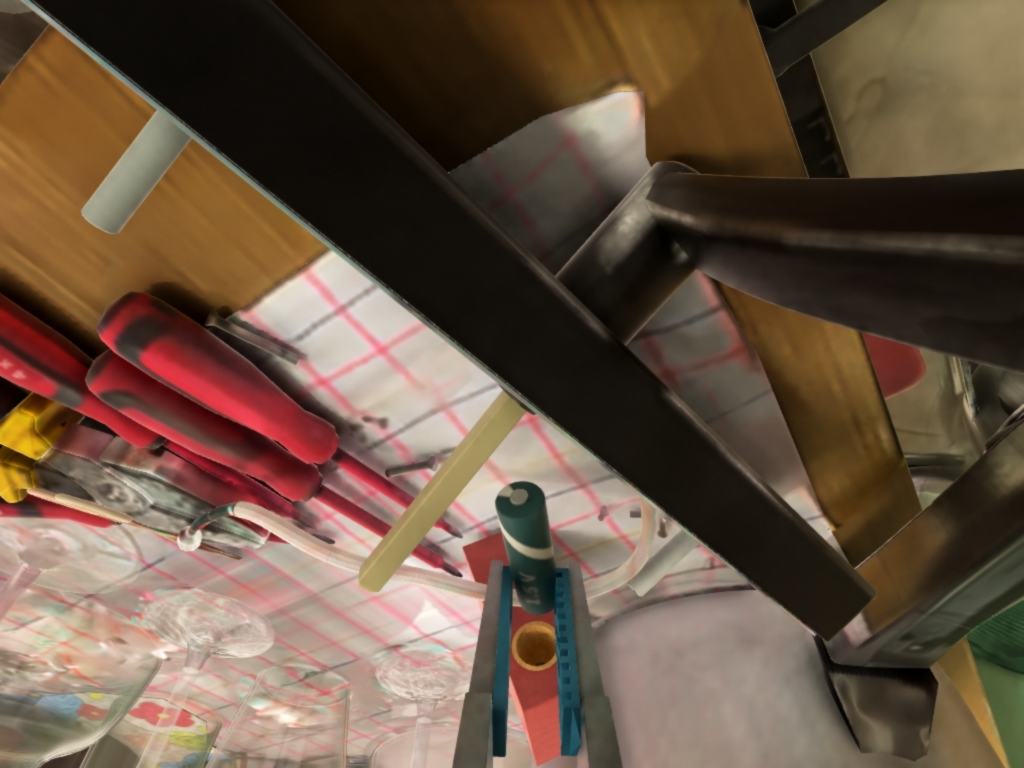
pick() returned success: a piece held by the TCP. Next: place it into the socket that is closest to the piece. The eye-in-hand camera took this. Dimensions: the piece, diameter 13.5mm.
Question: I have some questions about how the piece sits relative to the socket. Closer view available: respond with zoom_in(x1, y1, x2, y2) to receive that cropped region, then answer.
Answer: zoom_in(450, 450, 690, 690)
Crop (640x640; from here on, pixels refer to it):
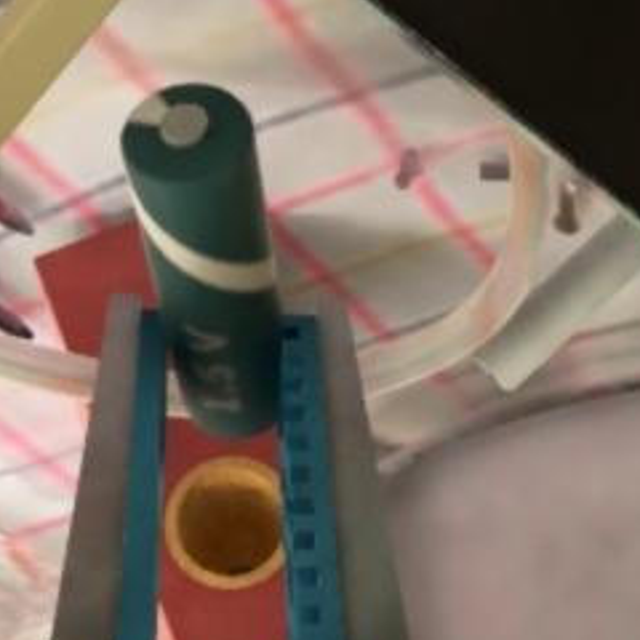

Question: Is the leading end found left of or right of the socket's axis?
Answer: Right

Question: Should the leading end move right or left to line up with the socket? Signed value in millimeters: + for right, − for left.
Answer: -4

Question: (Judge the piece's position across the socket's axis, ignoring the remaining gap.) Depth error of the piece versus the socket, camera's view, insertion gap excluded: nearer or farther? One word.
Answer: nearer

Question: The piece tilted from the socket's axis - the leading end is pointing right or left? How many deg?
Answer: Right, 1°

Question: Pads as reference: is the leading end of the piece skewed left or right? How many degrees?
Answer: Right, 8°

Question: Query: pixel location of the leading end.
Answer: (238, 388)

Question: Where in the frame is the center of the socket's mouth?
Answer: (230, 520)

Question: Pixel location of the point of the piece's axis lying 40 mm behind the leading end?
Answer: (194, 170)

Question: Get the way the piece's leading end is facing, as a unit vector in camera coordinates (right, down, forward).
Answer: [0.14, 0.79, 0.60]

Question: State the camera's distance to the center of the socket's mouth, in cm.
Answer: 22.1 cm

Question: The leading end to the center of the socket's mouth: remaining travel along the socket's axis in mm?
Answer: 36 mm

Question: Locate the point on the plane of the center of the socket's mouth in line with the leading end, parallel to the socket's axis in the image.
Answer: (262, 536)

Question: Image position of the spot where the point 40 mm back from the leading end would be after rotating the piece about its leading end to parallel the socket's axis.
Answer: (202, 172)

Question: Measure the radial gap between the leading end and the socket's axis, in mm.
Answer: 5 mm
